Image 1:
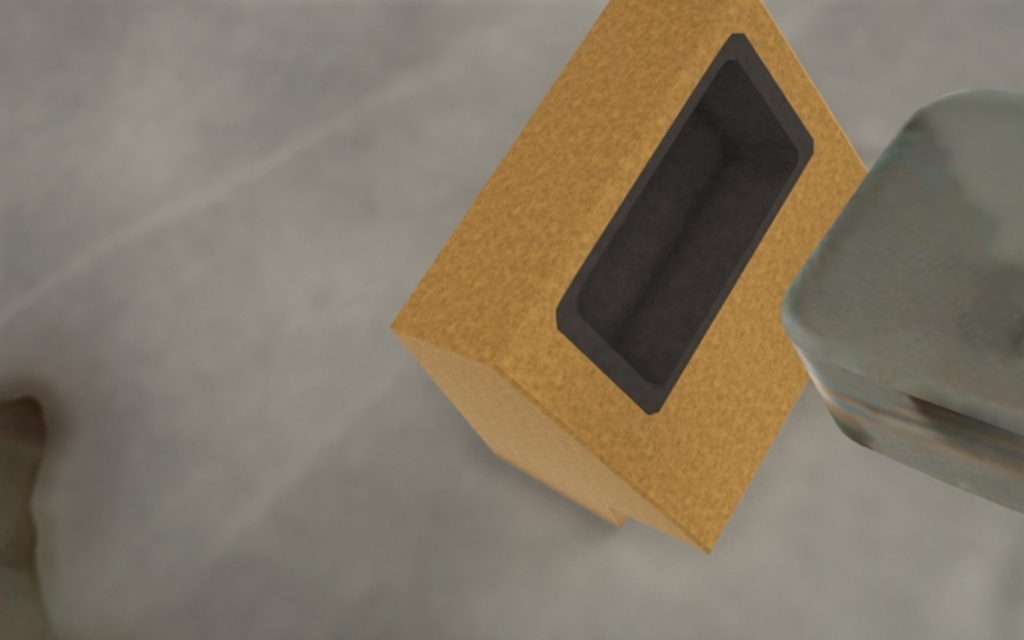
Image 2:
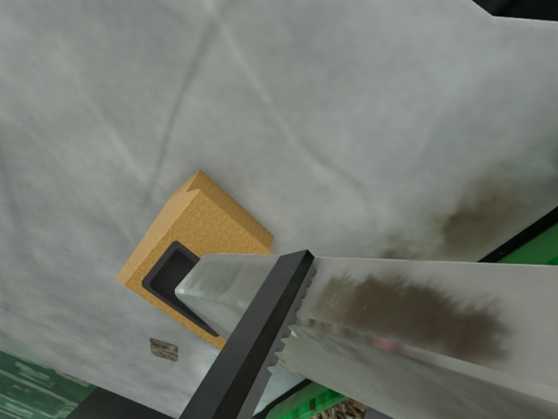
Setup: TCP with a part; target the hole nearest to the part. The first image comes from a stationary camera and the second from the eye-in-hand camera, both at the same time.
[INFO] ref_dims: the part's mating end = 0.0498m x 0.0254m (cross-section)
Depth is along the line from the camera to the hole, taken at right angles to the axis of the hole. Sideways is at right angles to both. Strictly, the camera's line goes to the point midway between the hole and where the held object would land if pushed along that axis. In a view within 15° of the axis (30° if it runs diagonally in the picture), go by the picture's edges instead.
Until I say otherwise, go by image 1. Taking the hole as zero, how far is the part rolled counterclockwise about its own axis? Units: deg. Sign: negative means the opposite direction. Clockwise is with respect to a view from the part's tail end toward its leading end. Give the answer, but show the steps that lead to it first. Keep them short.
Across its leading end, its midline runs from x=797, y=358 to x=934, y=156
Matched to the hole, that would run from x=802, y=366 to x=931, y=147
So it's rolled about 6° clockwise
Answer: -6
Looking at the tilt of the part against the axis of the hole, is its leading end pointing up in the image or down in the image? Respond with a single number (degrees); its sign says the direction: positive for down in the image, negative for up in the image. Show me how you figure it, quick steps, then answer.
Leading end at x=868, y=254
10 mm back along its center line: x=930, y=268
If it were straight, that would be at x=929, y=265
The difference has a component of 3.5 px down in the image
At about 7.11 px/mm, that's 3.5 / 7.11 = 0.5 mm
Its tail end leans asin(0.5 / 10) = 3° that way, so its leading end points up in the image
Answer: -3
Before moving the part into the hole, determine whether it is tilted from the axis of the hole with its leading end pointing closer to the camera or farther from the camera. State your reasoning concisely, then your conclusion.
If it were straight, the part would be seen about 57° from end-on
It's seen about 60° from end-on
Its tail end leans 60 - 57 = 3° farther from the camera, so its leading end points closer to the camera
Answer: Closer
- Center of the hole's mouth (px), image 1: x=694, y=225
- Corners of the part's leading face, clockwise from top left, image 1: x=914, y=96, x=953, y=211, x=824, y=407, x=767, y=304
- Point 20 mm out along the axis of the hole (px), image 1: x=787, y=241
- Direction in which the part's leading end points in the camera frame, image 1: [-0.64, -0.25, 0.72]
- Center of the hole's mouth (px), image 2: x=196, y=290
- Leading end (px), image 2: x=216, y=300
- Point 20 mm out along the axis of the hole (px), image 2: x=207, y=295
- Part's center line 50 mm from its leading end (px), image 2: x=264, y=313
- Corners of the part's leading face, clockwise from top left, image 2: x=206, y=257, x=254, y=304, x=226, y=342, x=174, y=295
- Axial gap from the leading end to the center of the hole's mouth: 34.8 mm
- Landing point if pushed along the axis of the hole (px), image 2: x=196, y=290
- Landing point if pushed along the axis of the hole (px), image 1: x=694, y=223
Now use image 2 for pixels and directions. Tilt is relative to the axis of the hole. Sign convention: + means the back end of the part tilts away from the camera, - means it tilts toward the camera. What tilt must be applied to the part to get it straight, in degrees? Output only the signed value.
-2
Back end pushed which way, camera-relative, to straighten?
Toward the camera.
